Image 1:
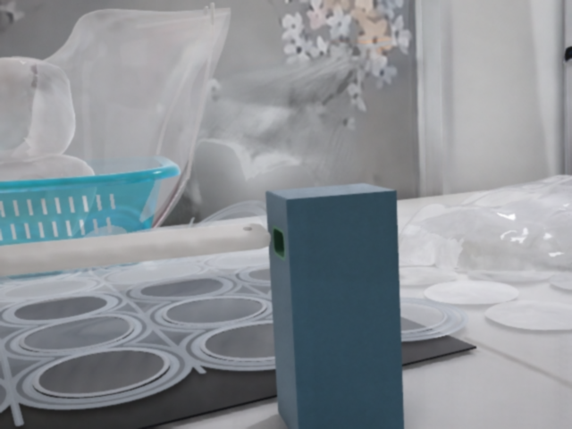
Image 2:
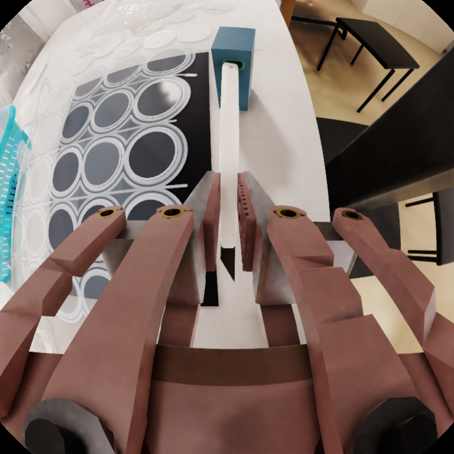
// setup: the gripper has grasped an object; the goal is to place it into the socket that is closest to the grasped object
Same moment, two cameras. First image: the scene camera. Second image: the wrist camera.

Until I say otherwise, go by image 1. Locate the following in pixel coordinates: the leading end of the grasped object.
(266, 234)
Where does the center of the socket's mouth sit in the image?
(278, 242)
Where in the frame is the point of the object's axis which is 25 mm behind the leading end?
(194, 242)
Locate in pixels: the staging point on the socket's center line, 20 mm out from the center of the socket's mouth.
(219, 248)
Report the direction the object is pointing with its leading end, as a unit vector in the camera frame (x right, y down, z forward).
[0.92, -0.08, 0.38]
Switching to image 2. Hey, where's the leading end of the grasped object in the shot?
(230, 64)
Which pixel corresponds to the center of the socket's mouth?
(233, 64)
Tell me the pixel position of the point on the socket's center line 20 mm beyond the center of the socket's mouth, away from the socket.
(229, 80)
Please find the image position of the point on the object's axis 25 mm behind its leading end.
(230, 85)
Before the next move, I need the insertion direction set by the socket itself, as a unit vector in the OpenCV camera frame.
[0.16, -0.99, 0.06]
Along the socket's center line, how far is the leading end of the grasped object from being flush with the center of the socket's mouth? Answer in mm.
3 mm
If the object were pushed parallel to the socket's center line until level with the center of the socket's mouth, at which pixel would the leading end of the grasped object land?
(230, 61)
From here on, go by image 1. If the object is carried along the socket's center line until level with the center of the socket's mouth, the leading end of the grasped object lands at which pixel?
(276, 233)
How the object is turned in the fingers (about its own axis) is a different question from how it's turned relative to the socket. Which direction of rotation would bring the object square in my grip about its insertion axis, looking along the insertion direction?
Counterclockwise
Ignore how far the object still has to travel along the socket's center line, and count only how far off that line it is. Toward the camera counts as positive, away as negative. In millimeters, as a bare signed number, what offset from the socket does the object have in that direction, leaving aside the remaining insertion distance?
-1
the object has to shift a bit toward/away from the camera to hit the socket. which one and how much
toward, 1 mm
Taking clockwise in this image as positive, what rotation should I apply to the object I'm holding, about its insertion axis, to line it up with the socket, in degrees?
-15°
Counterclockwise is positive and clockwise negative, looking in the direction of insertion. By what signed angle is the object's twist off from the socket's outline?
-15°
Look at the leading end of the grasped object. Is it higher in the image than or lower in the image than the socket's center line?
higher
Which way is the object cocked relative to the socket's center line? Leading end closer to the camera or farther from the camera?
farther
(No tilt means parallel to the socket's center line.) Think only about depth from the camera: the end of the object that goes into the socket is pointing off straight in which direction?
Away from the camera
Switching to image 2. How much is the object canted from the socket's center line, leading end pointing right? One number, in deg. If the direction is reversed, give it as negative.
-8
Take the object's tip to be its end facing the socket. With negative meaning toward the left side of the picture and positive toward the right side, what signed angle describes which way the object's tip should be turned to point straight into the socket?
+8°
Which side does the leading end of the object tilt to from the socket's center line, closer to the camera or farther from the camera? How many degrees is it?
3° farther
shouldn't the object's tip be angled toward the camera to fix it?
yes
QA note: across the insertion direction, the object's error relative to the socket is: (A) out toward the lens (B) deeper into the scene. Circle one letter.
A
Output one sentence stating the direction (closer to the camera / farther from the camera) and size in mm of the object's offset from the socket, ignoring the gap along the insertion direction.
The object is 2 mm closer to the camera.
